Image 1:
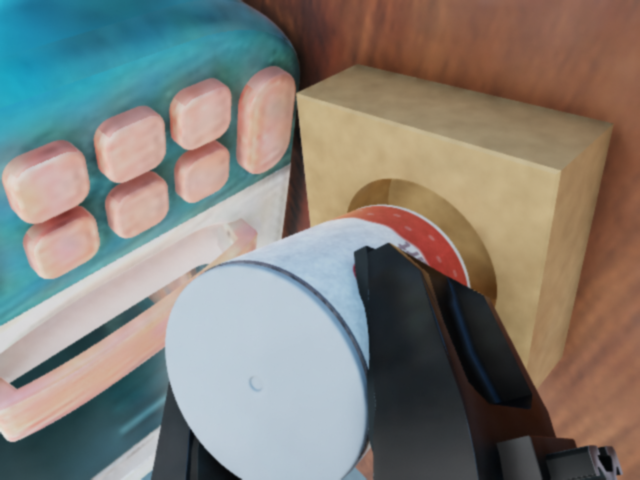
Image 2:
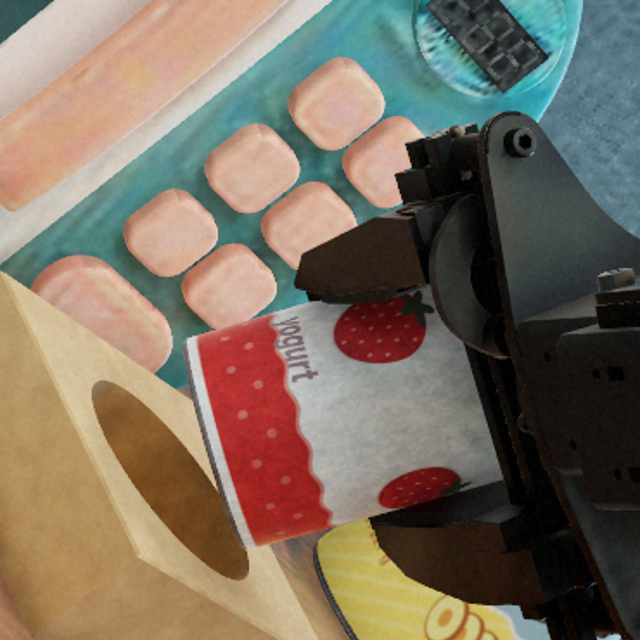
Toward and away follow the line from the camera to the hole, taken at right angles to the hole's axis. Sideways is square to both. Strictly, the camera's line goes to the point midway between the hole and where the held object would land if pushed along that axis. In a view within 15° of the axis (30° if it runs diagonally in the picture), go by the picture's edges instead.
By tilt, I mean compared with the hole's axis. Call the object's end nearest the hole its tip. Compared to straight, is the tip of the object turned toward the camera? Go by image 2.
Yes
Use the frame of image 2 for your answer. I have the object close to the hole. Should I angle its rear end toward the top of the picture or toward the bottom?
Top
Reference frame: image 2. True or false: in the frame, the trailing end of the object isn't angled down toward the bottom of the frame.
False
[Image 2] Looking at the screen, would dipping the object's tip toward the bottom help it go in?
Yes
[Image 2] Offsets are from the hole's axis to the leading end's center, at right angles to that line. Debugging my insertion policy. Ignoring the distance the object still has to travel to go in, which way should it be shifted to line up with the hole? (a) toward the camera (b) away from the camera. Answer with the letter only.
b
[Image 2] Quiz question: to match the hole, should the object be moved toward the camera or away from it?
Away from it
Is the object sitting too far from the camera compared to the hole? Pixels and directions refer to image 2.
No
